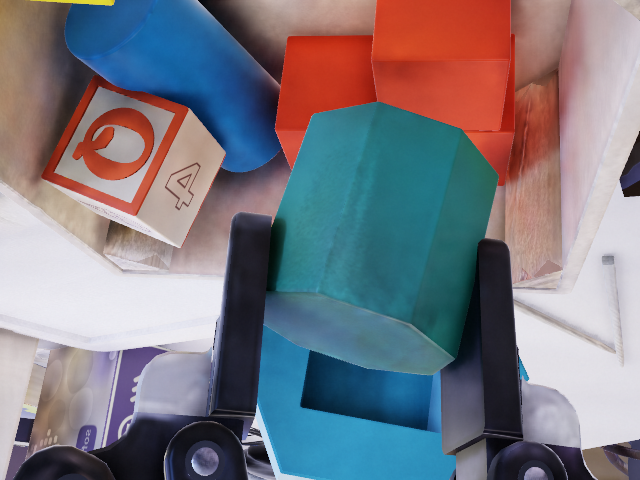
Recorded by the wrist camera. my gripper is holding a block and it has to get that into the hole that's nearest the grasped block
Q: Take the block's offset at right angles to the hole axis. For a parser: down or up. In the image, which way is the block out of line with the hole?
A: up
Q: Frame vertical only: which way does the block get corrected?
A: Toward the bottom
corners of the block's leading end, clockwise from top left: (340, 186), (418, 212), (374, 371), (288, 343)
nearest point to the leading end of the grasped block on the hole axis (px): (430, 285)
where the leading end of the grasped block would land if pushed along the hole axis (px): (327, 343)
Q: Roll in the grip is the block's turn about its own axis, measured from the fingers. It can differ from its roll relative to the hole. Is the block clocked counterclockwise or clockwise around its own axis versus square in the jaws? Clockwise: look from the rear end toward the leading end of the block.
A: clockwise
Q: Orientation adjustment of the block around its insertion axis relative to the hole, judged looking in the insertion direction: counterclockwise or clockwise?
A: counterclockwise
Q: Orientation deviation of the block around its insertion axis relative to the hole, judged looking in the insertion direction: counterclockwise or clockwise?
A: clockwise
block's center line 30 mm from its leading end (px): (383, 224)
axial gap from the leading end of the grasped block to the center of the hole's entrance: 69 mm
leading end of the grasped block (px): (356, 275)
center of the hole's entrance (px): (380, 350)
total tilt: 2.1°
